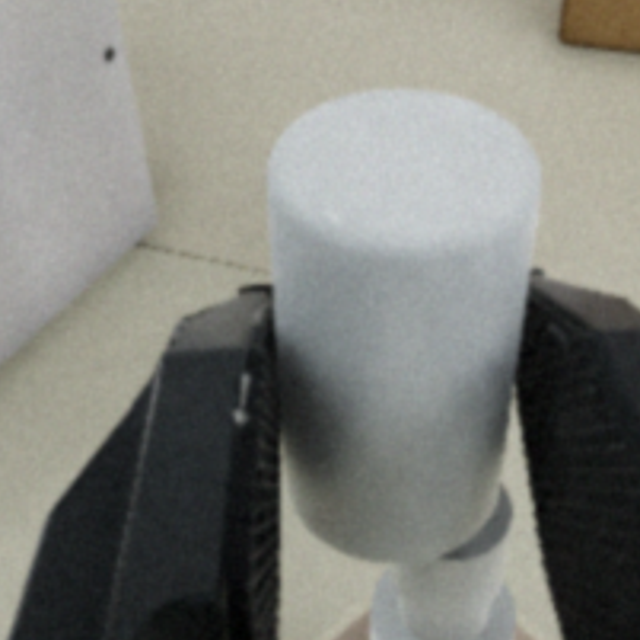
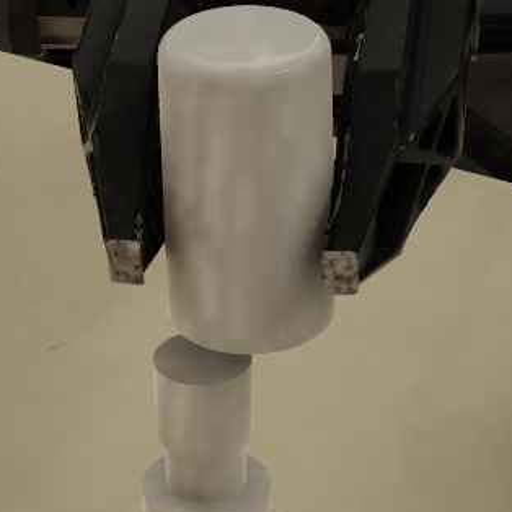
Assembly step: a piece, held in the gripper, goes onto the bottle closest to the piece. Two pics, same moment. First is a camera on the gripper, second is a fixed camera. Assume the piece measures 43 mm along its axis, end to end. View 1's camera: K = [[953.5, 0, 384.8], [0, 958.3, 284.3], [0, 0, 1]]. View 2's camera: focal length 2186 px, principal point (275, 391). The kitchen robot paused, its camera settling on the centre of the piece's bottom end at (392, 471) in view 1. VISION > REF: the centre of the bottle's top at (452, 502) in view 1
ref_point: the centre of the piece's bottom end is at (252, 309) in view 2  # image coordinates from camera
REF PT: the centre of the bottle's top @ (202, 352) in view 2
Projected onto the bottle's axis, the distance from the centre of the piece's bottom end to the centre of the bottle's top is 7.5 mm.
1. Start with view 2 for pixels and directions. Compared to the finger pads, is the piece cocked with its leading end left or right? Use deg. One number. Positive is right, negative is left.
-1
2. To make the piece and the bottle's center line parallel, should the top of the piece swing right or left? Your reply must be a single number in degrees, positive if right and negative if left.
1
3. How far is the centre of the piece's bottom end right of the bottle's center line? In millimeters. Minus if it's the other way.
7
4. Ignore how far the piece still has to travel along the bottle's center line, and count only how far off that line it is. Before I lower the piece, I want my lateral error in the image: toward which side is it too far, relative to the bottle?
The right.
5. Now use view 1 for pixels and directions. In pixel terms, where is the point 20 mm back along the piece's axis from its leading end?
(397, 344)
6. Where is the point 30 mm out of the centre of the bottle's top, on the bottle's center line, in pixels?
(467, 315)
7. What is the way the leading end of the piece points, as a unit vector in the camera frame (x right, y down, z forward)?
[-0.02, 0.75, 0.66]
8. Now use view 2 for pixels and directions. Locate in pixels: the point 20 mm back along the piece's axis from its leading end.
(248, 186)
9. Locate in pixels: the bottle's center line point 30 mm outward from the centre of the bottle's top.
(197, 170)
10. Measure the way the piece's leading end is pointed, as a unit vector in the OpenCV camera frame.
[0.02, 0.83, 0.56]
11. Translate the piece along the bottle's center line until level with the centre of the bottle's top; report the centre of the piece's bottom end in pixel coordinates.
(252, 353)
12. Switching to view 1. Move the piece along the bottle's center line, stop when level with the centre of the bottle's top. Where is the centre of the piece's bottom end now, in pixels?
(391, 512)
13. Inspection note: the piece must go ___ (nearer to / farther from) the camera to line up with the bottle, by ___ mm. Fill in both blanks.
Farther from, 2 mm
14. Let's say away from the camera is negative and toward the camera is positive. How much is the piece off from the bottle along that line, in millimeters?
+2 mm
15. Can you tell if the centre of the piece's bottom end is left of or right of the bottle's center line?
Left
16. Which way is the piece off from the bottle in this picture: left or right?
left
